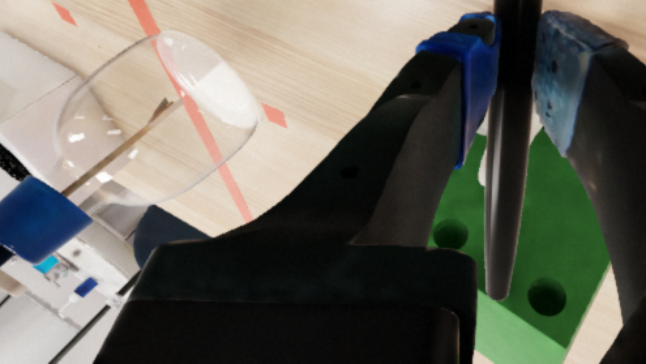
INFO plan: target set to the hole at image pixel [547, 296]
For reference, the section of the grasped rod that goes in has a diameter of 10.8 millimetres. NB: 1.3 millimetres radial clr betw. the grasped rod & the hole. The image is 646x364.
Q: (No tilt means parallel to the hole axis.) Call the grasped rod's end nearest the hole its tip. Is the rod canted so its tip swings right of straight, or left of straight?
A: Right

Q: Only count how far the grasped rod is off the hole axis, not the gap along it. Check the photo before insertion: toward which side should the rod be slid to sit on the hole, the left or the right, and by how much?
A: The right, 15.9 mm

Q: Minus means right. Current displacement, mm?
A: 15.9 mm

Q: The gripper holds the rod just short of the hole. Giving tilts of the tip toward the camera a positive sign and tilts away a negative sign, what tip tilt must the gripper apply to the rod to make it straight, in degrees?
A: -18°

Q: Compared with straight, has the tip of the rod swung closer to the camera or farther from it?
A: closer

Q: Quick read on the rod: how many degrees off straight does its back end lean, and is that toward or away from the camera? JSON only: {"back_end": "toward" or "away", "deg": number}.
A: {"back_end": "away", "deg": 18}

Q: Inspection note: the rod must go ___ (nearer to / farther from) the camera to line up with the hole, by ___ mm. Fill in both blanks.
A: Farther from, 9.9 mm

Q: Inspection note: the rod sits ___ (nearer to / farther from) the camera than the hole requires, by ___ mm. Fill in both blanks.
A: Nearer to, 9.9 mm
